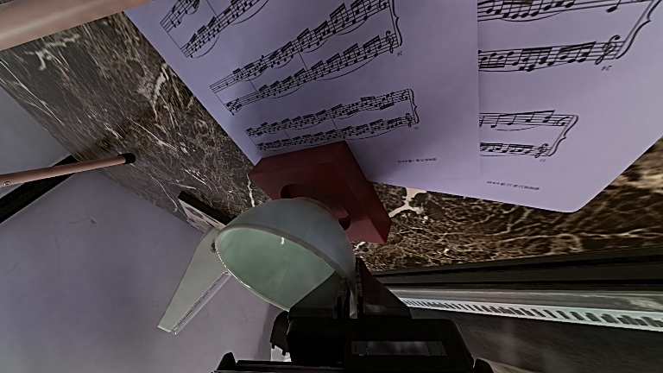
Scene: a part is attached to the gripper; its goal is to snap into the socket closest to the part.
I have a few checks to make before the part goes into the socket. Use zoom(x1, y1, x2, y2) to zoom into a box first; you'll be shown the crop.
zoom(230, 140, 390, 300)
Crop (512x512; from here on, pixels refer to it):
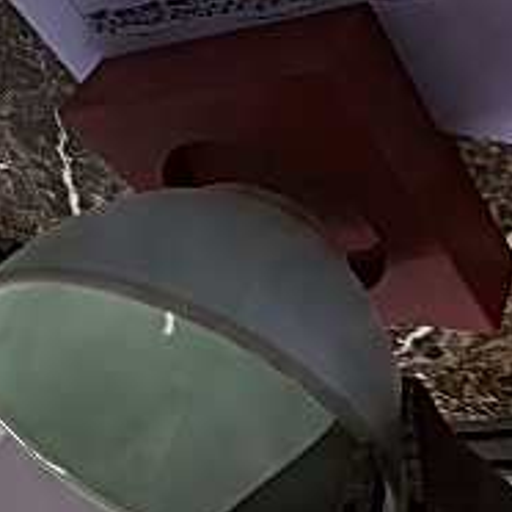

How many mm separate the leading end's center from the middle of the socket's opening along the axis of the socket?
9.4 mm

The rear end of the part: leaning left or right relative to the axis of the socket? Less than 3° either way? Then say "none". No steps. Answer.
none

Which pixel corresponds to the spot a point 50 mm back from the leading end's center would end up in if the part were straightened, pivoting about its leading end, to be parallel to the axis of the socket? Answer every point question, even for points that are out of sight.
(178, 412)

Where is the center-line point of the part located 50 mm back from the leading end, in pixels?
(187, 402)

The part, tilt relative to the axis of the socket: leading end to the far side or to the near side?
Far side

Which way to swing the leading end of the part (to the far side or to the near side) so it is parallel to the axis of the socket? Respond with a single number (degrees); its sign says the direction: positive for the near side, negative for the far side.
12

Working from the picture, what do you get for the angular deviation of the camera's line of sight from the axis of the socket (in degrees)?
64°

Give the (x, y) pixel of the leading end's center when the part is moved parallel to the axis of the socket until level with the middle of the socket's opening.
(274, 229)

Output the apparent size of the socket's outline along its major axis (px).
247 px

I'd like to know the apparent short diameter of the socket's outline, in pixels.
112 px

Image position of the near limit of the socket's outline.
(300, 167)

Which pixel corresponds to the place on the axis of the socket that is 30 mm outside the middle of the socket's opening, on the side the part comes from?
(225, 310)

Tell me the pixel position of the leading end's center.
(261, 254)
